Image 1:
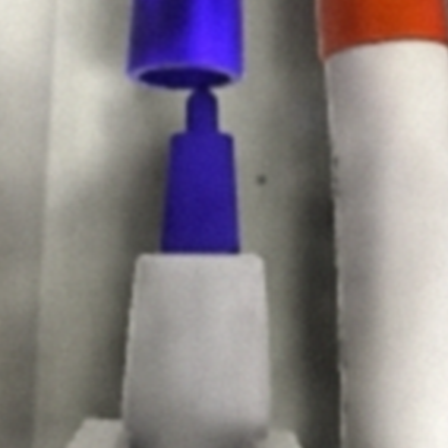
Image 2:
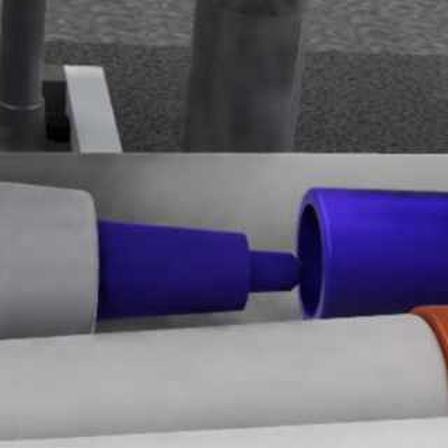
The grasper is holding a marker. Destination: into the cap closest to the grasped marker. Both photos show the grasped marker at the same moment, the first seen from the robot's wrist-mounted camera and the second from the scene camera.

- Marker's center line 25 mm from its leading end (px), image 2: x=57, y=269
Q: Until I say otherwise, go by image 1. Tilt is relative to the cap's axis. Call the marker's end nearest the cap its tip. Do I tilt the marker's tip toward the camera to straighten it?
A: Yes.
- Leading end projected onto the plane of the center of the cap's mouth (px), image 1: x=202, y=79
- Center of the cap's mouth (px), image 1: x=184, y=78
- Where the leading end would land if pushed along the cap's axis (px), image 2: x=314, y=271
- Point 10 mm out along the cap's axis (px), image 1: x=182, y=156
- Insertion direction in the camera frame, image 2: [0.93, -0.02, 0.35]
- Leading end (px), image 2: x=309, y=272
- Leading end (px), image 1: x=202, y=83
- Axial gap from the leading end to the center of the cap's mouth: 0.0005 m
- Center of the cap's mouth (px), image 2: x=309, y=260
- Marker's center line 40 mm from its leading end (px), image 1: x=196, y=401
